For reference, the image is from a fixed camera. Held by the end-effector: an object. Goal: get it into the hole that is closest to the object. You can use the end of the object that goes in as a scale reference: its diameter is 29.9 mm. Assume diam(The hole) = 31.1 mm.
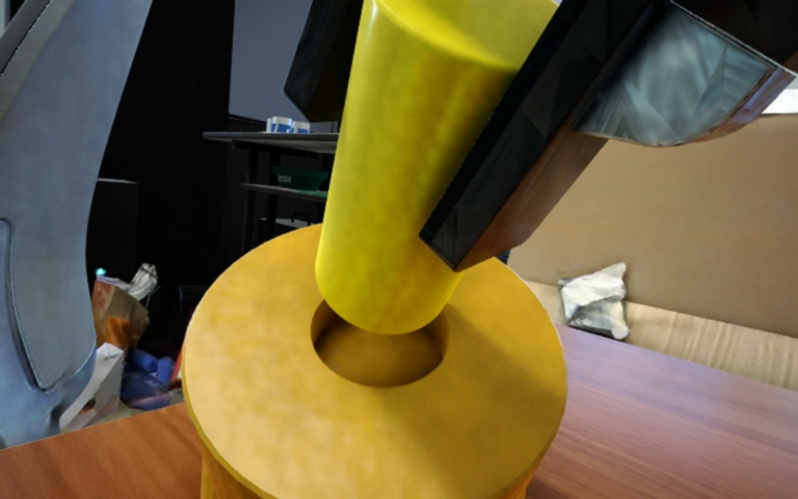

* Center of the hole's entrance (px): (381, 327)
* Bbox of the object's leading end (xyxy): [314, 224, 446, 335]
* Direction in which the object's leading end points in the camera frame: [-0.25, 0.62, 0.75]
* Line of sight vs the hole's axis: 41.2°
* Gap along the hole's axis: 10 mm
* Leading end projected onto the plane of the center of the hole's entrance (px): (379, 307)
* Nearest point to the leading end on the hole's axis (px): (384, 295)
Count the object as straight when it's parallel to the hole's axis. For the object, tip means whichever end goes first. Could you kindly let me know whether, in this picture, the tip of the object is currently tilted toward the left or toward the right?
The tip is tilted toward the left.
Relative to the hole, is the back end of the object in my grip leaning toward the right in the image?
Yes
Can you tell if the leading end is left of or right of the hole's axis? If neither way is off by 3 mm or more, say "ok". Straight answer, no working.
ok
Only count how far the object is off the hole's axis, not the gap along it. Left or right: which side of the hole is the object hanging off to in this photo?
left
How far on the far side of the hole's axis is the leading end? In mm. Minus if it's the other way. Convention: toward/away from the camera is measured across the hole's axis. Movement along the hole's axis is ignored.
6
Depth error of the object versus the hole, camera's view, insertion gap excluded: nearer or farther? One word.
farther
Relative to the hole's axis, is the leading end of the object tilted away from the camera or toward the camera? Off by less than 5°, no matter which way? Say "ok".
Away
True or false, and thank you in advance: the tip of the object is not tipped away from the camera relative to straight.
False
